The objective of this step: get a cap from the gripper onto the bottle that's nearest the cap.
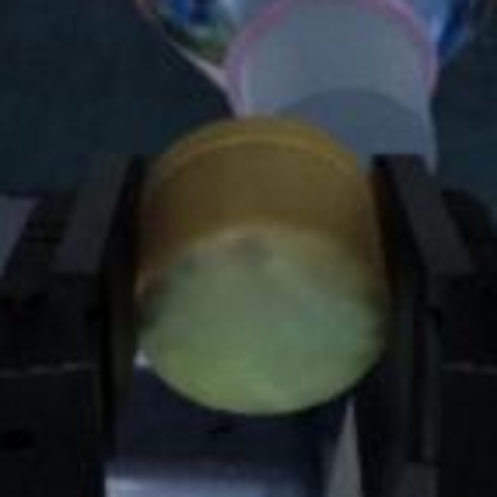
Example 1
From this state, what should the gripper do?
Swing the cap's tail end 4 deg away from the viewer, pivoting on its leading end. Move the cap 12.6 mm to the right. Then slide it straight on.

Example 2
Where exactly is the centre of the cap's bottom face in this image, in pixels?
(257, 210)

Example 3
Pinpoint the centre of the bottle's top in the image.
(342, 161)

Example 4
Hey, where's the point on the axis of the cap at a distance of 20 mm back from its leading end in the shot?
(260, 320)

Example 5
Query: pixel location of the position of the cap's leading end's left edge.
(141, 218)

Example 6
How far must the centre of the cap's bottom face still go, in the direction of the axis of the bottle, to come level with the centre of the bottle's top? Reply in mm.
8.9 mm

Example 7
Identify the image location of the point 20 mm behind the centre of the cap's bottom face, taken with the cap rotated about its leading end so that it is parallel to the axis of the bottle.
(260, 329)

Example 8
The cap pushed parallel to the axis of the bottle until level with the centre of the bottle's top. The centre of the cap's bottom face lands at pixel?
(255, 166)

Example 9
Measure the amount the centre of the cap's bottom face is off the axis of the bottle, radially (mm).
12.6 mm
